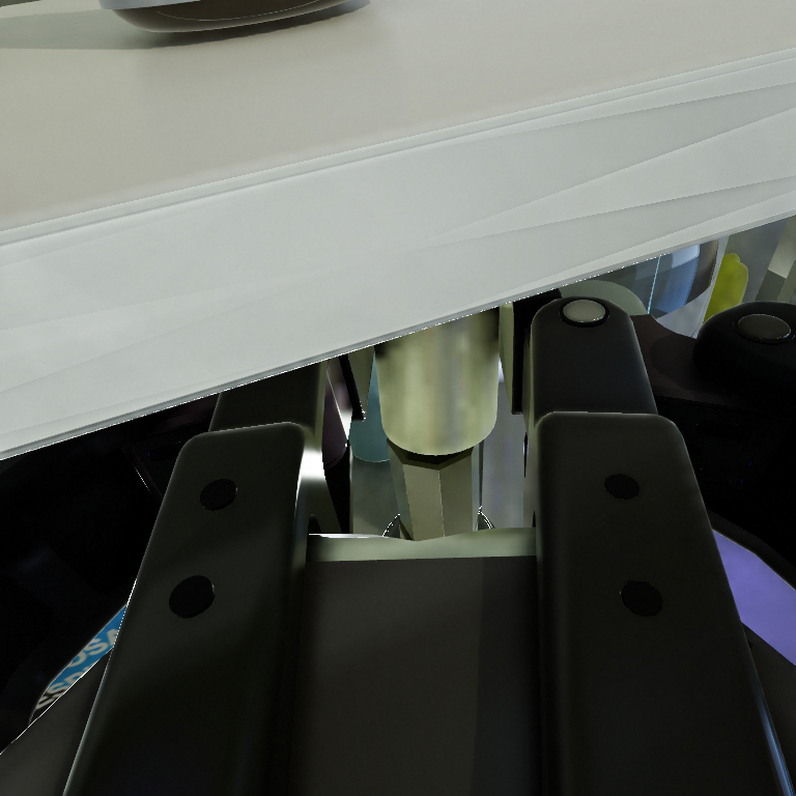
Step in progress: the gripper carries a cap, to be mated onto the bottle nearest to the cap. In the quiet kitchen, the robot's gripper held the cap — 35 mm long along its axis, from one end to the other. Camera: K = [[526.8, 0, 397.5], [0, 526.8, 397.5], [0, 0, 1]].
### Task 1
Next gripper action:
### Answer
Tilt the cap's top 9° toward the viewer, pivoting on its lower end. Move the cap 1.7 mm to the left. Then push it straight on.
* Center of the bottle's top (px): [432, 434]
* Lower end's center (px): [439, 420]
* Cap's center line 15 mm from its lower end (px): [435, 361]
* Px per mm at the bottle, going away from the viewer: 3.3
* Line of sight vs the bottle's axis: 43°
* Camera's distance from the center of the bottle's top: 11.8 cm
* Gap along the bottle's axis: 4.1 mm
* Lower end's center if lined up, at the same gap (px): [431, 421]
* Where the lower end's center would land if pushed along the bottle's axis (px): [440, 433]
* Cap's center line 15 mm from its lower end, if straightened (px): [435, 367]
